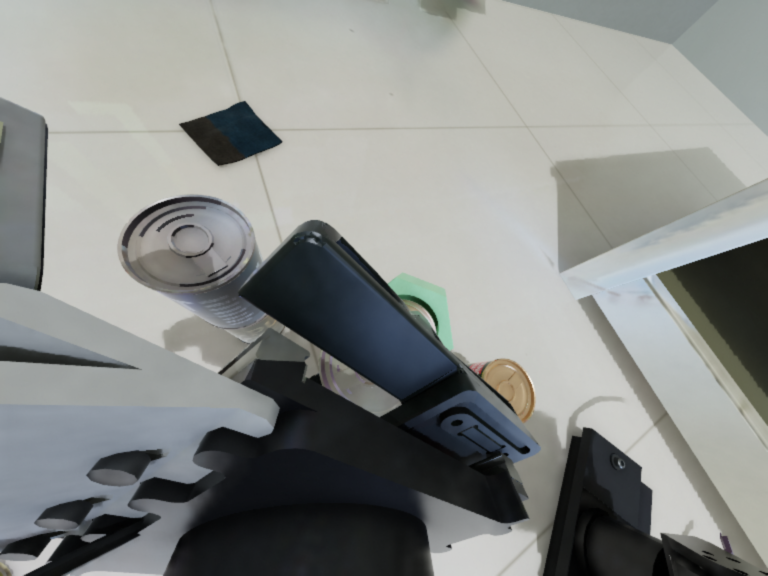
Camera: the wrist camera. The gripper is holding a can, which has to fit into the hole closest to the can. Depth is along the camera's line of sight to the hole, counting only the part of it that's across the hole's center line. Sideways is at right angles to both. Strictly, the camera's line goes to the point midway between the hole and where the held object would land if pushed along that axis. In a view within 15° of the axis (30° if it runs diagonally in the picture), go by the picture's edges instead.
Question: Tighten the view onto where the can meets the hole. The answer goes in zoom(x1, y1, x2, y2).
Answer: zoom(320, 250, 460, 390)
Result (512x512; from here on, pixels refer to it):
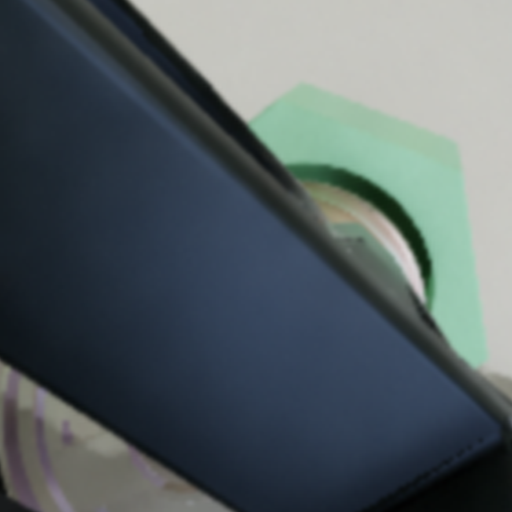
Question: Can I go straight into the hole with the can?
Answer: No. Tilt the can's tail end 7° right, pivoting on its leading end. Then guide it straight in.
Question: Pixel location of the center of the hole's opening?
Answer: [308, 283]
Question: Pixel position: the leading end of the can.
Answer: [303, 299]
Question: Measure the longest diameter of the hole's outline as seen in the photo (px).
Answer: 247 px
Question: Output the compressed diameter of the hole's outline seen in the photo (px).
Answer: 230 px
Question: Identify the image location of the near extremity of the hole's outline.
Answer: [355, 172]
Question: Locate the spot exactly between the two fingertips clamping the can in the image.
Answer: [218, 305]
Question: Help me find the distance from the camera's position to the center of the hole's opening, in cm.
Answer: 21.1 cm
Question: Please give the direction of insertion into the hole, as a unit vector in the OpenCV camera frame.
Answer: [0.22, -0.16, 0.96]
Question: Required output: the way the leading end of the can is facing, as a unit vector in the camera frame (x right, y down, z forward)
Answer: [0.31, -0.08, 0.95]
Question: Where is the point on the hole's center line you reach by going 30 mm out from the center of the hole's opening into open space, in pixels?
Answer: [289, 329]
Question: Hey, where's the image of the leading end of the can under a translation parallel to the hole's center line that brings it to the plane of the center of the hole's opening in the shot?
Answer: [311, 281]
